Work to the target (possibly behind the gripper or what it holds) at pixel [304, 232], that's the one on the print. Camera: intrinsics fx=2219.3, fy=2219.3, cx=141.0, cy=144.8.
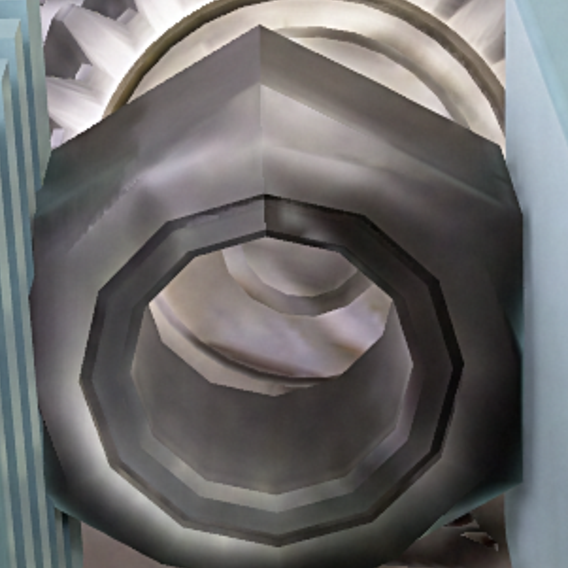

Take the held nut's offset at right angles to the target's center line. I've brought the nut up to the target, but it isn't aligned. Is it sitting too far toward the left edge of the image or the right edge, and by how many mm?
The left edge, 1.1 mm
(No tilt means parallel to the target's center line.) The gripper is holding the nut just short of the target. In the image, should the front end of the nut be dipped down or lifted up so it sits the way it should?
down
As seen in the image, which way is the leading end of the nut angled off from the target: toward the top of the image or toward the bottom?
top
